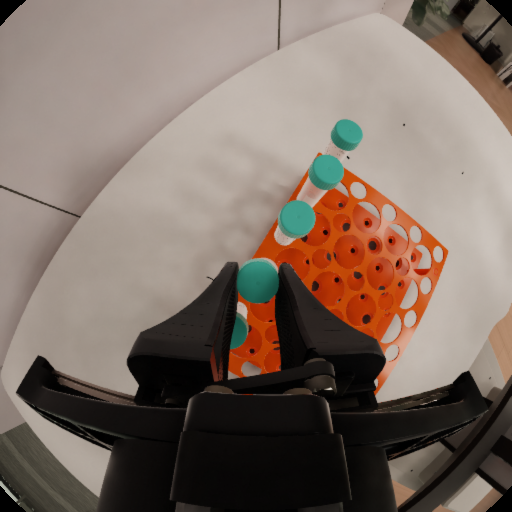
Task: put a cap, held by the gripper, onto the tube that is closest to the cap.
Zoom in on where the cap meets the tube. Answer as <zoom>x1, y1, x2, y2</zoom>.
<zoom>220, 220, 320, 320</zoom>
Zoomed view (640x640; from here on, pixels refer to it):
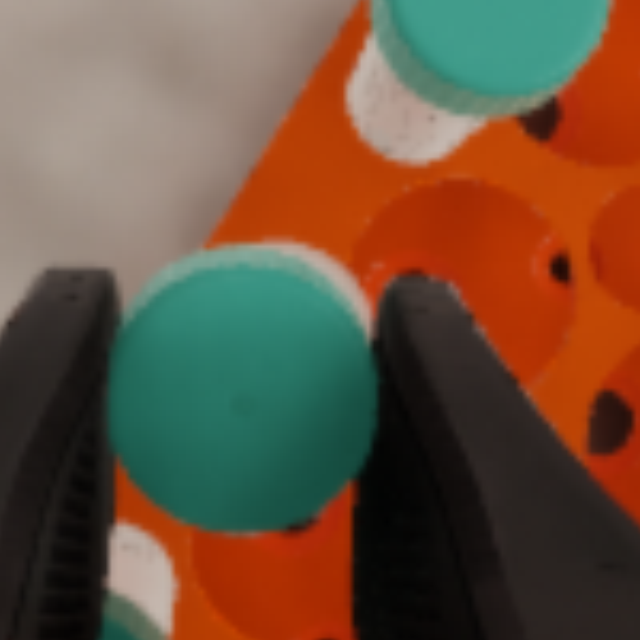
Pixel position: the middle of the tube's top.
(276, 340)
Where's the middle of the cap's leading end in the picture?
(240, 378)
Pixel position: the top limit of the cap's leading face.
(240, 244)
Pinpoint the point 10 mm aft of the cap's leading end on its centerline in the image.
(241, 403)
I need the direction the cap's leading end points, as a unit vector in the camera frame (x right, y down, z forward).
[0.00, -0.08, 1.00]
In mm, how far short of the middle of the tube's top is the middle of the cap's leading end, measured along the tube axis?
Hard to tell from nearly end-on: probably 3 to 17 mm. A look from the side would settle it.
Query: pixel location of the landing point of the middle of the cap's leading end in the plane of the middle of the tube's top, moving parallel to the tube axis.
(239, 376)
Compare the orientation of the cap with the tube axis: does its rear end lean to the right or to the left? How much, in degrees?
Right, 0.1°
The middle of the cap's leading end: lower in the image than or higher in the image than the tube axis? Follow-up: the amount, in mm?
Lower, 3.0 mm
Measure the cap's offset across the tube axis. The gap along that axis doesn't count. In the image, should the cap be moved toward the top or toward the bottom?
Top
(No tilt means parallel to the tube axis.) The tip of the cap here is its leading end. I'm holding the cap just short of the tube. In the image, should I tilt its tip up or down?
Down
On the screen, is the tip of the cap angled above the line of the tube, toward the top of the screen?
Yes
